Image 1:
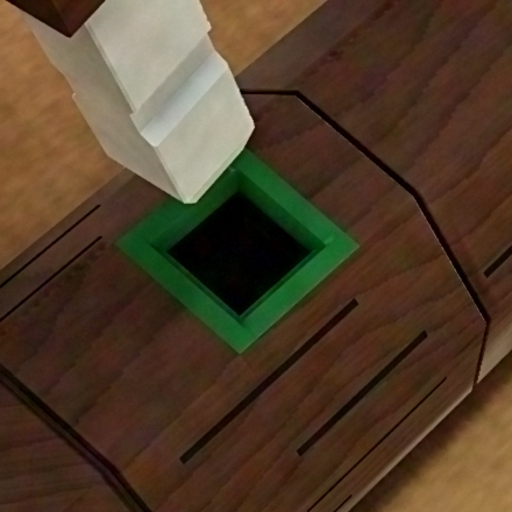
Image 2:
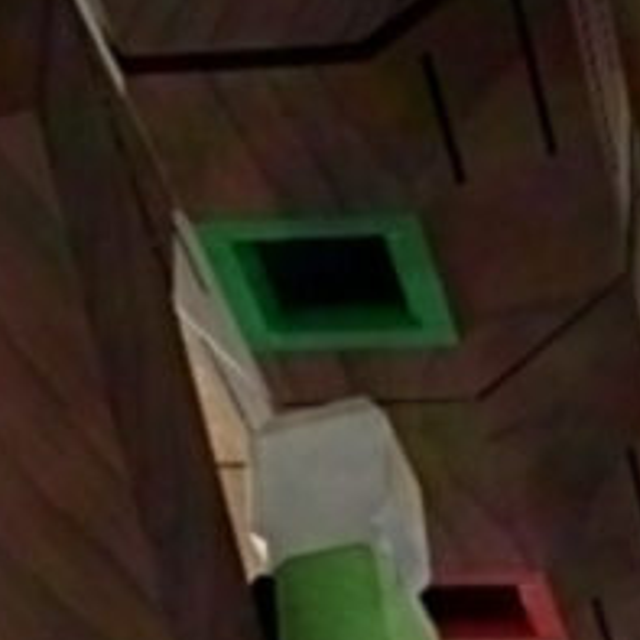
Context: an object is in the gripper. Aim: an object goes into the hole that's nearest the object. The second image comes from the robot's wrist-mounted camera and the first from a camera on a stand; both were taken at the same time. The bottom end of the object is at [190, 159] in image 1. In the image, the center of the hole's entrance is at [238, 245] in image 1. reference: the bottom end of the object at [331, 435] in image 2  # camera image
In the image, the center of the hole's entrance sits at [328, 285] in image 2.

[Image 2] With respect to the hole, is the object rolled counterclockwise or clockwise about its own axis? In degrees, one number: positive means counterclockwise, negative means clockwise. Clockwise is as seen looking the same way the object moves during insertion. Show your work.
Across its leading end, its midline runs from [275, 448] to [387, 421]
Matched to the hole, that would run from [274, 446] to [388, 424]
So it's rolled about 5° counterclockwise
So: 5
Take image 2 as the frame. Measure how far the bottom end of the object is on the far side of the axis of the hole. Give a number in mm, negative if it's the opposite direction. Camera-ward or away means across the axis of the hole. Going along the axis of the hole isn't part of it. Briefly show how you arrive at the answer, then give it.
Image 2: leading end at [331, 435], hole at [328, 285]
Image 1: leading end at [190, 159], hole at [238, 245]
Let g be the gap along the axis, d the offset away from image 2's camera, and s the offset to the right in image 2
s ≈ 2.1 mm
In image 2 it looks 13.0 mm out along the axis: 0.83 g + 0.56 d = 13.0
In image 1 it looks -4.4 mm across the axis (right is positive): 0.91 d - 0.41 s = -4.4
Solving: g = 18.3 mm, d = -3.9 mm
So: -3.9
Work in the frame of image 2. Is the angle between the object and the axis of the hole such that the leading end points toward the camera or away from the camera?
Away
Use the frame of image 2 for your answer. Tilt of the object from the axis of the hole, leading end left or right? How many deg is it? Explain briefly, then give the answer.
Leading end at [331, 435]
10 mm back along its center line: [338, 525]
If it were straight, that would be at [317, 536]
The difference has a component of 19.1 px right
At about 12.07 px/mm, that's 19.1 / 12.07 = 1.6 mm
Its tail end leans asin(1.6 / 10) = 9° that way, so its leading end points left
So: 9° left
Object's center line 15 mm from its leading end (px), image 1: [144, 71]
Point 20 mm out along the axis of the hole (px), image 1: [230, 151]
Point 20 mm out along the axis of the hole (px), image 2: [301, 470]
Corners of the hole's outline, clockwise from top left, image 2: [235, 243], [387, 238], [417, 324], [273, 328]
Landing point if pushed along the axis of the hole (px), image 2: [354, 265]
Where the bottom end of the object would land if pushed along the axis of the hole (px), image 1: [201, 244]
